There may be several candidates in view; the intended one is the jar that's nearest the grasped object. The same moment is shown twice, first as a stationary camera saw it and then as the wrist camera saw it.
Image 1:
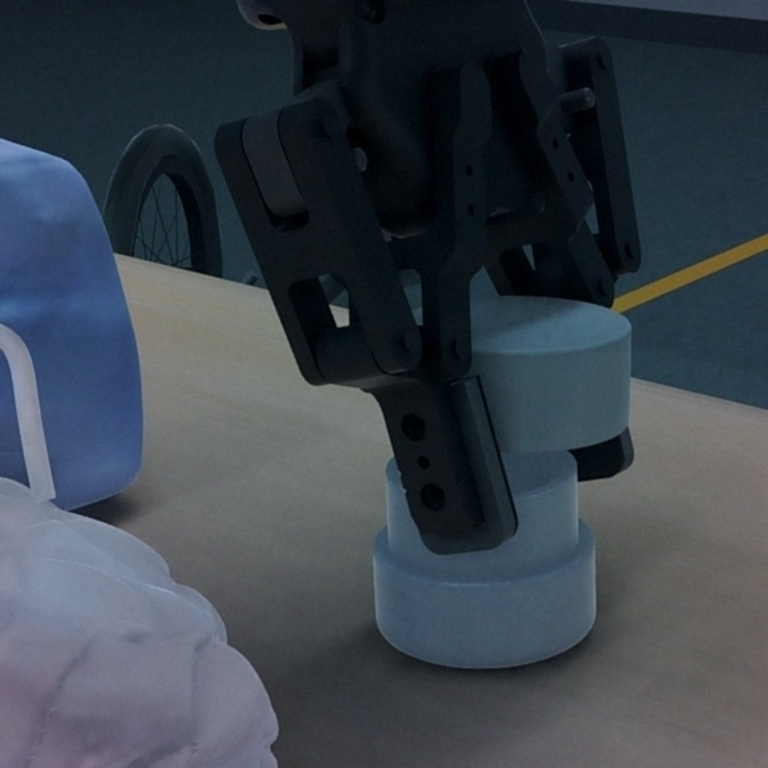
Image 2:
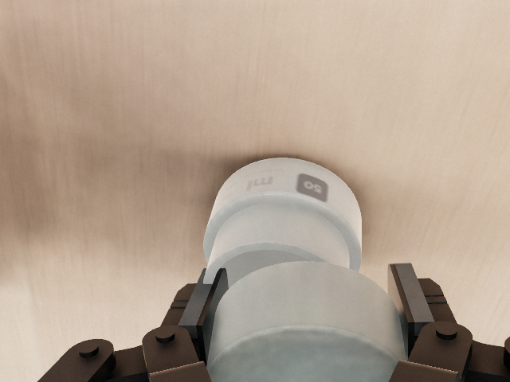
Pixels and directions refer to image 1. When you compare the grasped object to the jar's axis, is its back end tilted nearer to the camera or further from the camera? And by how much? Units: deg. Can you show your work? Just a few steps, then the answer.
If it were straight, the grasped object would be seen about 70° from end-on
It's seen about 73° from end-on
Its back end leans 73 - 70 = 3° further from the camera, so its leading end points nearer to the camera
Final answer: Further, 3°
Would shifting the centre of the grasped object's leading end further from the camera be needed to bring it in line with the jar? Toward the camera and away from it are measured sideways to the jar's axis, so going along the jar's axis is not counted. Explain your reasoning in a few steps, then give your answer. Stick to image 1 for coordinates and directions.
Image 1: leading end at (513, 418), jar at (480, 465)
Image 2: leading end at (306, 328), jar at (274, 298)
Let g be the gap along the axis, d the offset away from image 1's camera, and s the offset to the right in image 1
s ≈ 7.8 mm
In image 1 it looks 10.6 mm out along the axis: 0.93 g + 0.36 d = 10.6
In image 2 it looks 10.4 mm across the axis (right is positive): 0.76 d + 0.65 s = 10.4
Solving: g = 8.7 mm, d = 7.0 mm
Final answer: No
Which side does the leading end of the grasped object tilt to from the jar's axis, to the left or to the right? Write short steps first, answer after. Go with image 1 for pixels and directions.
Leading end at (513, 418)
20 mm back along its center line: (514, 334)
If it were straight, that would be at (511, 336)
The difference has a component of 3.2 px to the right
At about 4.39 px/mm, that's 3.2 / 4.39 = 0.7 mm
Its back end leans asin(0.7 / 20) = 2° that way, so its leading end points to the left
Final answer: Left
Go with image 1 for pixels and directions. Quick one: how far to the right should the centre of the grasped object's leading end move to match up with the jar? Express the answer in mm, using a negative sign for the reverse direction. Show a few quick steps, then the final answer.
Leading end at (513, 418), jar at (480, 465)
Gap along the axis ≈ 8.7 mm
Pushed straight on, it lands at (514, 453)
Its miss has a component of 33.7 px to the right
Scale that way ≈ 4.33 px/mm
Offset = 33.7 / 4.33 = 7.8 mm
Final answer: -7.8
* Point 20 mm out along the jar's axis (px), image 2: (265, 351)
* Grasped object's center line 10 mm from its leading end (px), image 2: (306, 356)
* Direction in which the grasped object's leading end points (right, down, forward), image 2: [0.07, -0.59, 0.81]
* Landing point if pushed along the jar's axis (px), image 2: (308, 306)
